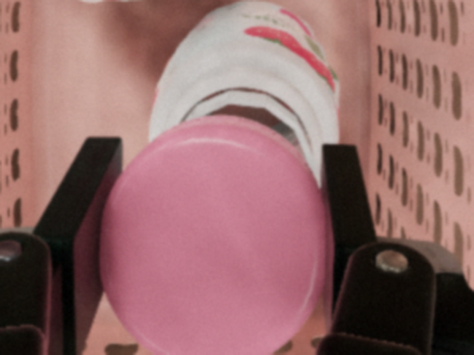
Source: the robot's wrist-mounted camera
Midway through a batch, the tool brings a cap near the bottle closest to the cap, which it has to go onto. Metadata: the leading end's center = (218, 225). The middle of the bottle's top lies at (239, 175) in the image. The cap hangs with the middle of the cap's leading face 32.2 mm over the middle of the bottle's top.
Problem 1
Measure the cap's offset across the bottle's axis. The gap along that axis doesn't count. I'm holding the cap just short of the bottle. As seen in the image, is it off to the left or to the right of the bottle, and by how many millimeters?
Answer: To the left, 2.7 mm
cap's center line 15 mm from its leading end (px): (213, 245)
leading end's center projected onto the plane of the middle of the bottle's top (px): (227, 182)
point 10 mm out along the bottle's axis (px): (237, 186)
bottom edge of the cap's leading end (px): (217, 341)

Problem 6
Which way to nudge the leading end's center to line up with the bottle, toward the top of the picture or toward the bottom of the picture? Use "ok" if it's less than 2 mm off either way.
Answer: ok

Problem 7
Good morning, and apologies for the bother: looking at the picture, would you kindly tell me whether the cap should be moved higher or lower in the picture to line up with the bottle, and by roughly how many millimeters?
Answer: Higher, by 1.6 mm

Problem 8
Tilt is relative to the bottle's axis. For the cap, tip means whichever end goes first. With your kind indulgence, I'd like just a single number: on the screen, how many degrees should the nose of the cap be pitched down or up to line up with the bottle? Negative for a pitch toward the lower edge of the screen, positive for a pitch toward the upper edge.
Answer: +4.4°
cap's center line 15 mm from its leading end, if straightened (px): (213, 253)
